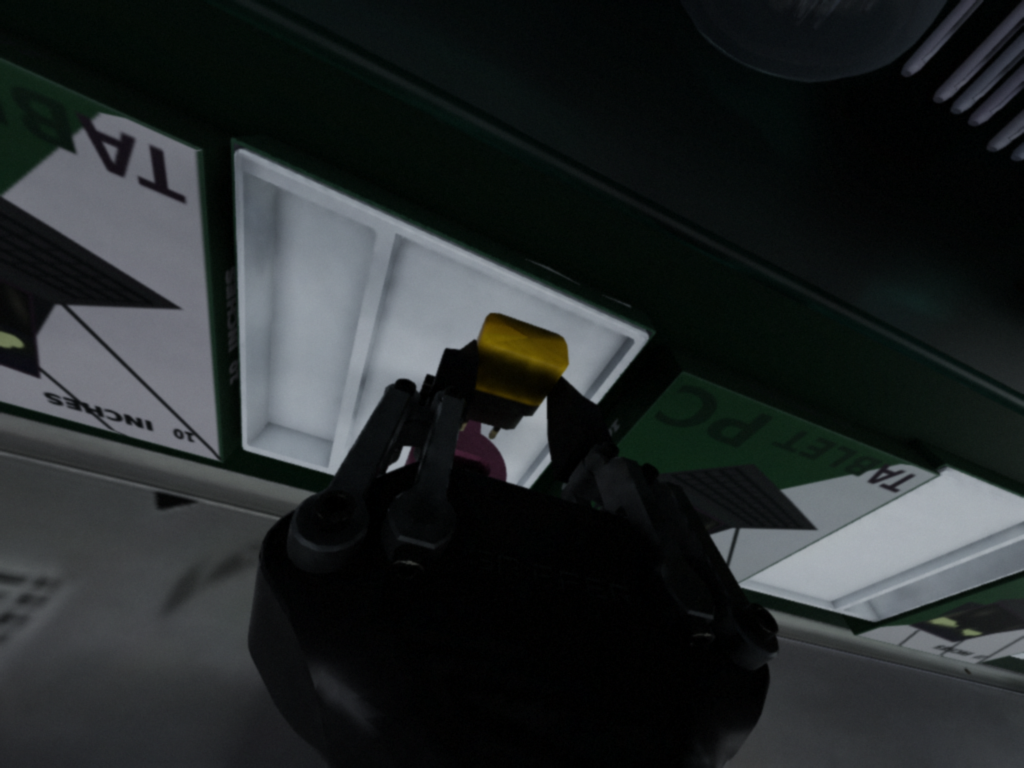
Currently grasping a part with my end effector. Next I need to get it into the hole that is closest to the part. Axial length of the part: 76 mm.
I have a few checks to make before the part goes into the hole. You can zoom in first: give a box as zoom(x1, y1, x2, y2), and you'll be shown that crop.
zoom(370, 270, 650, 550)
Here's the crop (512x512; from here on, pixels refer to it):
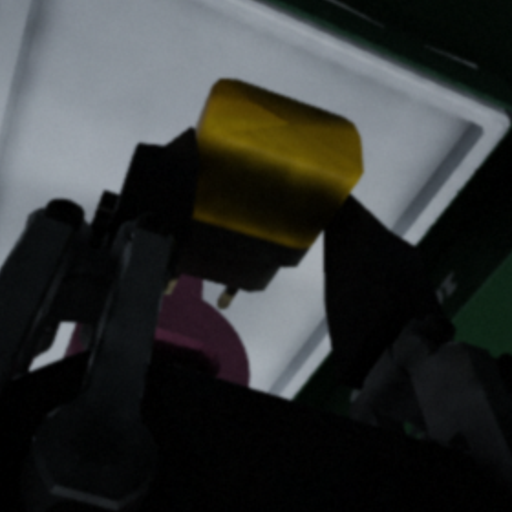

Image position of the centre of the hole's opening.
(165, 351)

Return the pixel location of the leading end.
(192, 299)

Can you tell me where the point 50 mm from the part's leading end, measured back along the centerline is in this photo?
(250, 195)

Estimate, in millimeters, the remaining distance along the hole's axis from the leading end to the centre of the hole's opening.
30.5 mm

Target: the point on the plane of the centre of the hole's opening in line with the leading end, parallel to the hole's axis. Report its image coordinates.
(162, 357)

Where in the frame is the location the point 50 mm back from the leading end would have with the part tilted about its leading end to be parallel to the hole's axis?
(256, 178)

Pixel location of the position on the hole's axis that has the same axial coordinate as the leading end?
(196, 293)

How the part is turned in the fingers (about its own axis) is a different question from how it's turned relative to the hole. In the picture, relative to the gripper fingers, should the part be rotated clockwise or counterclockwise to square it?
It should be rotated clockwise.

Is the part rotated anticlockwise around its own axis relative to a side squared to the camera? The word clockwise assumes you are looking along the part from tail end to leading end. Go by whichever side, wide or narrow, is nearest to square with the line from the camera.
Yes

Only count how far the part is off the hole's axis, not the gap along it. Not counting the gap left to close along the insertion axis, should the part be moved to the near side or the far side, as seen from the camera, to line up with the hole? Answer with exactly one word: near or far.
far

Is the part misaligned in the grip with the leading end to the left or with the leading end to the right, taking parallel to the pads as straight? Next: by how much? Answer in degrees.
Right, 1 deg

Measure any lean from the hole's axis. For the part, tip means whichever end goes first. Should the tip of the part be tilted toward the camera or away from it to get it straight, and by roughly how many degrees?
Toward the camera, 9°
